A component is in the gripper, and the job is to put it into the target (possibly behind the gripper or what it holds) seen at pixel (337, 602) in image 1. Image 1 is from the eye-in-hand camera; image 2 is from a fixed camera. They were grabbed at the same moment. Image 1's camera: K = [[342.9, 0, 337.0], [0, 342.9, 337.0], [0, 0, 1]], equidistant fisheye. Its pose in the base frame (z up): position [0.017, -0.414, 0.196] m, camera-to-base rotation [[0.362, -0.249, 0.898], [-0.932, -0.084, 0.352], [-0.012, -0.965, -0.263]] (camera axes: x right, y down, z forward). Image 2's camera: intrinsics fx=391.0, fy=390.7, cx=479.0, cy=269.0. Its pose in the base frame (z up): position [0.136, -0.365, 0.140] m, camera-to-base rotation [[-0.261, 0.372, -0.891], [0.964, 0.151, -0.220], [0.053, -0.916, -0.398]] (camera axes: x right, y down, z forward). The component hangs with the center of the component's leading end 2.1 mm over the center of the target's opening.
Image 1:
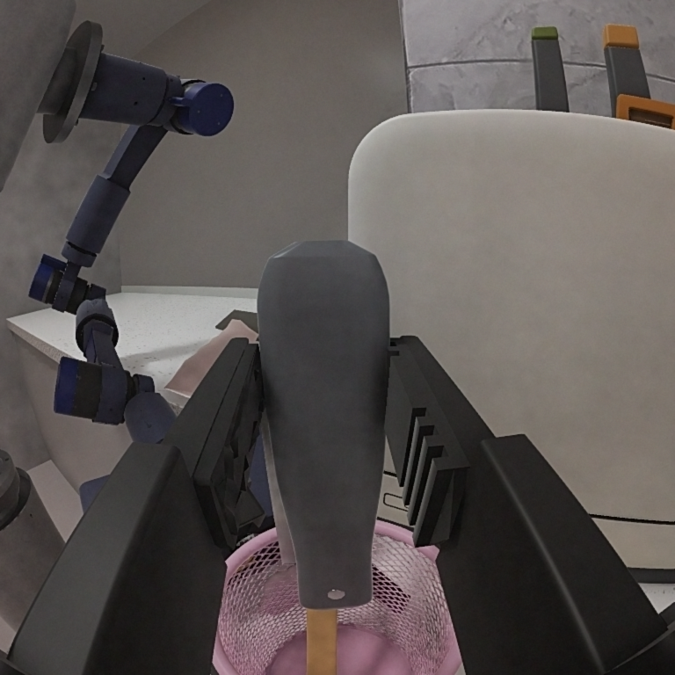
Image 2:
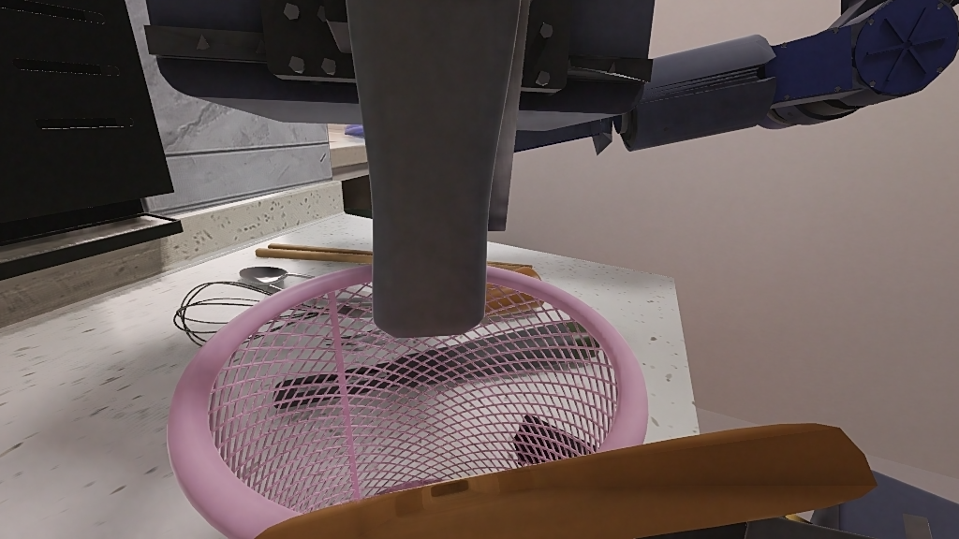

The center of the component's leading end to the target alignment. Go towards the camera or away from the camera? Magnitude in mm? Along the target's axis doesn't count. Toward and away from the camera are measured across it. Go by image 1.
0.5 mm away
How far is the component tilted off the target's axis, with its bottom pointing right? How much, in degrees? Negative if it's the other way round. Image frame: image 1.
1
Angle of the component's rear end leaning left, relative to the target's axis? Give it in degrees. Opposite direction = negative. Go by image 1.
1
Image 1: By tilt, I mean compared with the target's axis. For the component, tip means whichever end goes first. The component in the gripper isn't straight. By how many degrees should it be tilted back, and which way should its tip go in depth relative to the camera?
3°, tip away from the camera
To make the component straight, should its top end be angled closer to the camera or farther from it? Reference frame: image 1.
It should be angled closer to the camera.
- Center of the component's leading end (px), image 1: (335, 600)
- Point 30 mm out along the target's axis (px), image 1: (335, 547)
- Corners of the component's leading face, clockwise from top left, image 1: (305, 592), (364, 588), (367, 608), (305, 612)
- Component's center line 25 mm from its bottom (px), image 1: (333, 551)
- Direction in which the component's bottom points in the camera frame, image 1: [0.03, 0.98, 0.21]
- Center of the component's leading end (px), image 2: (428, 326)
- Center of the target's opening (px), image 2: (426, 336)
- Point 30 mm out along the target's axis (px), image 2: (426, 192)
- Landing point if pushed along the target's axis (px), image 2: (428, 335)
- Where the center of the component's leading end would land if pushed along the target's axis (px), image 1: (335, 604)
